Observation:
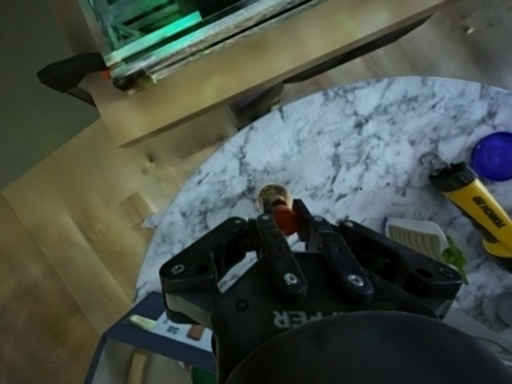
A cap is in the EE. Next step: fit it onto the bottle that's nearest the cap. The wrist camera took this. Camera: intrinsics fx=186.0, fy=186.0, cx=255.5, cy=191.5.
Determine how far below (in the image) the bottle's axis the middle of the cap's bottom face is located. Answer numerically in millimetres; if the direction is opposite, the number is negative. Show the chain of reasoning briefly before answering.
Leading end at [281, 216], bottle at [278, 208]
Gap along the axis ≈ 11.0 mm
Pushed straight on, it lands at [280, 214]
Its miss has a component of 6.0 px down in the image
Scale that way ≈ 1.04 px/mm
Offset = 6.0 / 1.04 = 5.8 mm
Answer: +5.8
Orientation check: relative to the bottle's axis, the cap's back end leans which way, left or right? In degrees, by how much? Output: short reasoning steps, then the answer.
Leading end at [281, 216]
20 mm back along its center line: [285, 225]
If it were straight, that would be at [283, 221]
The difference has a component of 2.5 px right
At about 1.28 px/mm, that's 2.5 / 1.28 = 2.0 mm
Its back end leans asin(2.0 / 20) = 6° that way, so its leading end points left
Answer: right, 6°
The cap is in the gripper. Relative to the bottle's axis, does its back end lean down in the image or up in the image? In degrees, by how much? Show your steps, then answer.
Leading end at [281, 216]
20 mm back along its center line: [285, 225]
If it were straight, that would be at [283, 221]
The difference has a component of 3.9 px down in the image
At about 1.26 px/mm, that's 3.9 / 1.26 = 3.1 mm
Its back end leans asin(3.1 / 20) = 9° that way, so its leading end points up in the image
Answer: down, 9°
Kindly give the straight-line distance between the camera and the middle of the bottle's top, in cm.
17.9 cm
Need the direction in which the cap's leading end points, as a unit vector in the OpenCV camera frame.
[-0.05, -0.20, 0.98]
